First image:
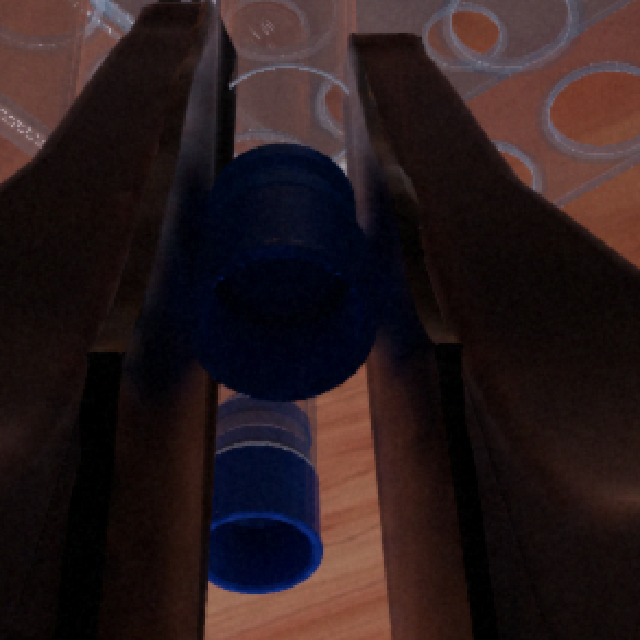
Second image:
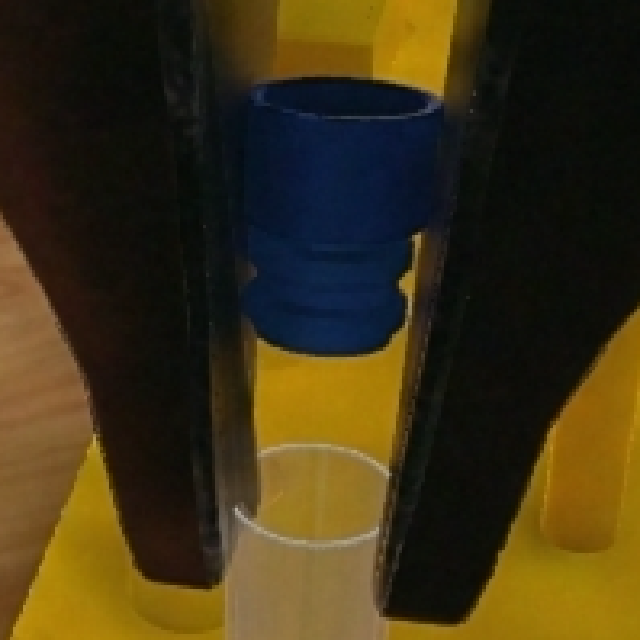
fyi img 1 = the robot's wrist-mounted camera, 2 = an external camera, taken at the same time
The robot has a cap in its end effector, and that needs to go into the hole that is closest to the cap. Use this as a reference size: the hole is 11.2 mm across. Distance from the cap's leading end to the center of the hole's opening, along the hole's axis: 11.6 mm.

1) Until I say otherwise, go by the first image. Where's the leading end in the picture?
[282, 195]
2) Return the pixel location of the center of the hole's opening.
[287, 119]
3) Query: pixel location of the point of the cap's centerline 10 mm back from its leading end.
[282, 270]
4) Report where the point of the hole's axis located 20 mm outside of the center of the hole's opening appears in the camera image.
[283, 308]
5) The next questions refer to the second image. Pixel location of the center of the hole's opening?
[313, 493]
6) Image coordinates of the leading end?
[322, 334]
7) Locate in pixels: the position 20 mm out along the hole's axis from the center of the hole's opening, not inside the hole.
[325, 253]
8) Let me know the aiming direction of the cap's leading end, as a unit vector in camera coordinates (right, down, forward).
[0.00, 0.93, 0.36]
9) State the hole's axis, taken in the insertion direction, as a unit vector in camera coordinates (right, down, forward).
[0.09, 0.82, 0.57]
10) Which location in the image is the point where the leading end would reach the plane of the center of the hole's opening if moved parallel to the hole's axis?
[315, 467]
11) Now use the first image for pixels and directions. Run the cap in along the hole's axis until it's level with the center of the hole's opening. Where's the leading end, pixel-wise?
[284, 92]
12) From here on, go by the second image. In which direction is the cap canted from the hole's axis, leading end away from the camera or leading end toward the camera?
Toward
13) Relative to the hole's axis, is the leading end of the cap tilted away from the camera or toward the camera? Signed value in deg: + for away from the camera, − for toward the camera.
-14
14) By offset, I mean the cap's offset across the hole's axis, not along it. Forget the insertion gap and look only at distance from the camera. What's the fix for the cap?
Move it toward the camera.
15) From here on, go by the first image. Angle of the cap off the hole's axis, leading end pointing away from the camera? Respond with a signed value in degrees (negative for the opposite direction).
14
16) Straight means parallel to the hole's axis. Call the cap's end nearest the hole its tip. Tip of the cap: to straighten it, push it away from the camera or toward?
Toward
